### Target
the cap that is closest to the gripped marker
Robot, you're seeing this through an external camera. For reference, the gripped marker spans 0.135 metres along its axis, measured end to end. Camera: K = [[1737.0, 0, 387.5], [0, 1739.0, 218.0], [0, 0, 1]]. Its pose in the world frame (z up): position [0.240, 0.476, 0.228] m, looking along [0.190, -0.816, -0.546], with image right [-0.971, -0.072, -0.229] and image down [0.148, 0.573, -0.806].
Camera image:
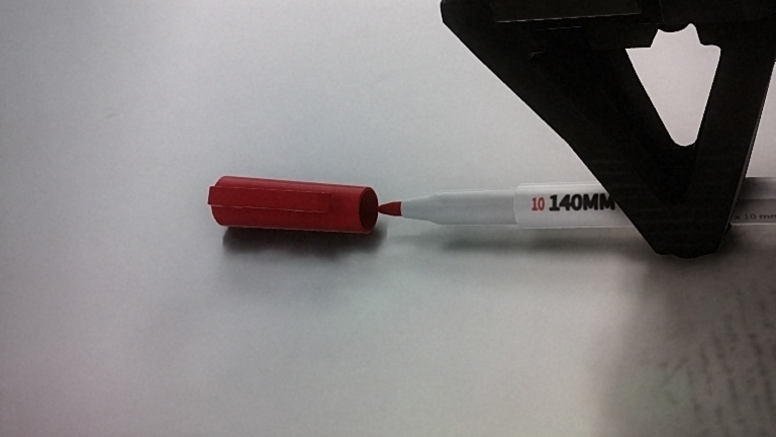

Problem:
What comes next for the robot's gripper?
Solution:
Swing the gripped marker's tail end 5° toward the bottom of the picture and 3° nearer to the camera, pivoting on its leading end. Then slide it straight in.
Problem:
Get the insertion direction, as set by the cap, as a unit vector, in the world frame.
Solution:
[0.94, -0.34, 0.01]
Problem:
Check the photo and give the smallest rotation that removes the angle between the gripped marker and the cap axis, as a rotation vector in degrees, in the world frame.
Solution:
[-1, -2, -5]
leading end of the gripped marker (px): (378, 209)
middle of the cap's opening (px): (368, 209)
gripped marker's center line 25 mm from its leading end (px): (478, 206)
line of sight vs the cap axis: 63°
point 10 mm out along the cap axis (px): (406, 212)
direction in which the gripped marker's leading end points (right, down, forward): [-0.92, 0.02, 0.40]
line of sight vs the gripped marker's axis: 66°
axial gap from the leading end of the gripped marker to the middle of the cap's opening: 2.6 mm
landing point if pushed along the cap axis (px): (368, 208)
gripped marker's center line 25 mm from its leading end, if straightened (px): (476, 215)
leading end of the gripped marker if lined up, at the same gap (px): (378, 210)
